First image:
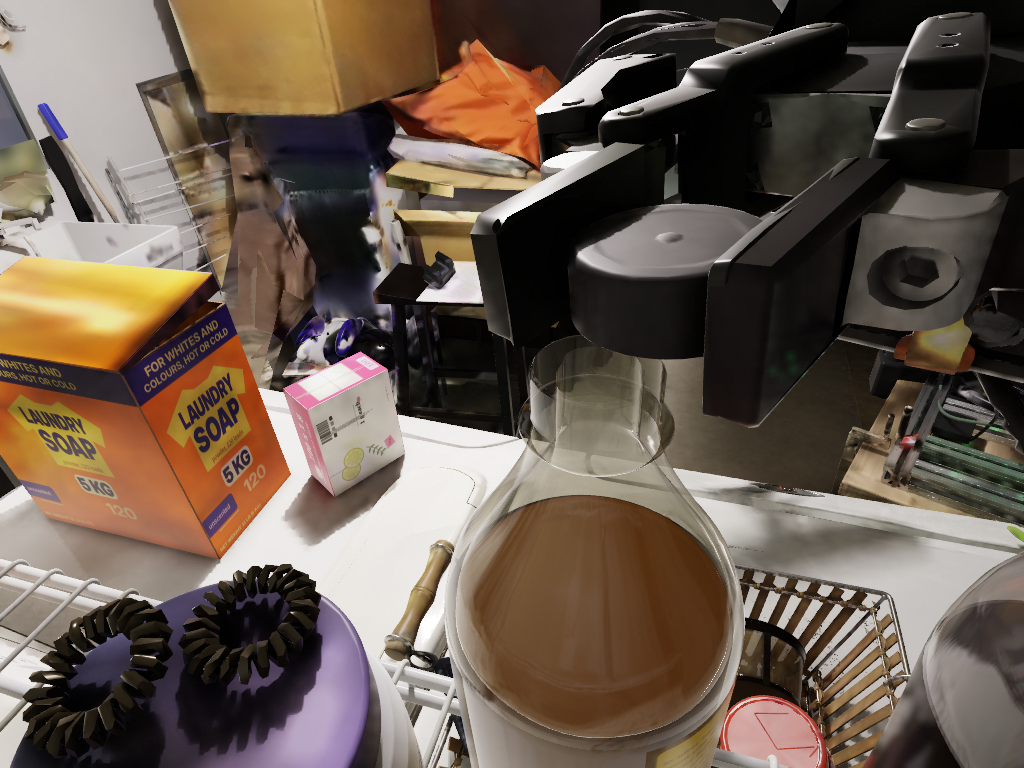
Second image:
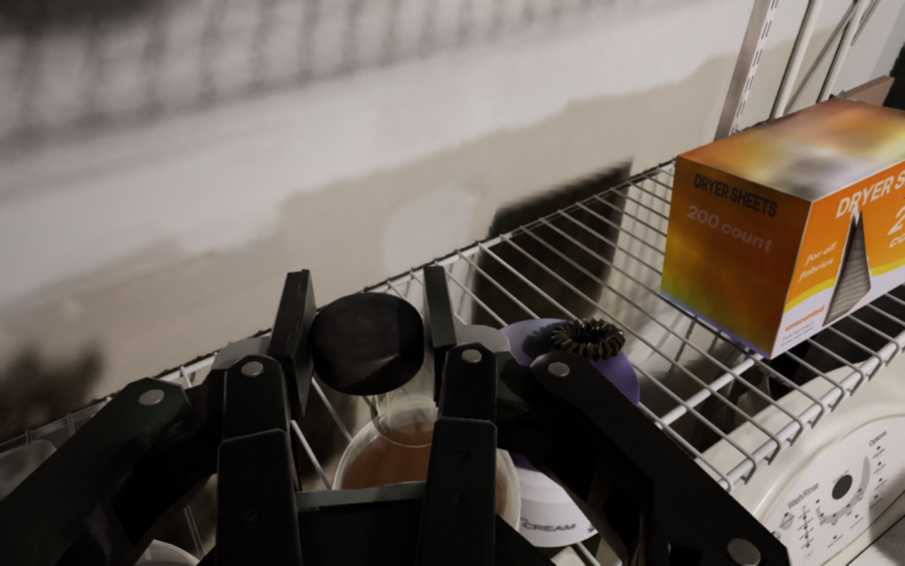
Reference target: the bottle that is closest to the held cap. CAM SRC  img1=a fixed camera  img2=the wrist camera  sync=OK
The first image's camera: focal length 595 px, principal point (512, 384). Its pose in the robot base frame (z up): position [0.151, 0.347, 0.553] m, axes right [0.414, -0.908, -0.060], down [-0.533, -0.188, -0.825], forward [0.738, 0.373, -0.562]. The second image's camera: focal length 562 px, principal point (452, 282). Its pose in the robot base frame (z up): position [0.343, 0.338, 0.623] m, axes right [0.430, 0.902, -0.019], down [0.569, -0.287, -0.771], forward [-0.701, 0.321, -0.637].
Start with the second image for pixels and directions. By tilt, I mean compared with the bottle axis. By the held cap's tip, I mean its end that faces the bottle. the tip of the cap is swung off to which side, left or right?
left
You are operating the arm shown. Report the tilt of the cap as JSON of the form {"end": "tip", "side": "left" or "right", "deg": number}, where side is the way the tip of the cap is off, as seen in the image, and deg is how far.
{"end": "tip", "side": "left", "deg": 3.1}
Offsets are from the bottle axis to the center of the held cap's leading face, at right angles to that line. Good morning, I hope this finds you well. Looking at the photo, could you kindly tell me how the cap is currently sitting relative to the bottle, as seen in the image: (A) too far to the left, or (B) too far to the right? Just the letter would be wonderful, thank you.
A
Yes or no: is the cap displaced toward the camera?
Yes
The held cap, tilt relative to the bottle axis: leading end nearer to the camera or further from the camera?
Nearer
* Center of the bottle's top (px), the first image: (596, 364)
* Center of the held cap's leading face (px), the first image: (668, 307)
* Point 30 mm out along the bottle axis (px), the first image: (600, 196)
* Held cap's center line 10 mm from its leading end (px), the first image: (669, 247)
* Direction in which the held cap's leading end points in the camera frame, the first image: [0.14, 0.82, 0.56]
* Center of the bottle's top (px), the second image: (414, 378)
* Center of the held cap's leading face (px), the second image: (369, 355)
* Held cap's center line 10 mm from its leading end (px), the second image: (367, 328)
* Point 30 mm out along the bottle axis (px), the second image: (407, 303)
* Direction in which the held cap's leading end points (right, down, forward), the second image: [-0.03, 0.81, 0.59]
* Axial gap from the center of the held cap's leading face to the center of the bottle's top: 14 mm
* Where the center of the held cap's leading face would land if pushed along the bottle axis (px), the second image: (374, 388)
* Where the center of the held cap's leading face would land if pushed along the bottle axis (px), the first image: (661, 382)
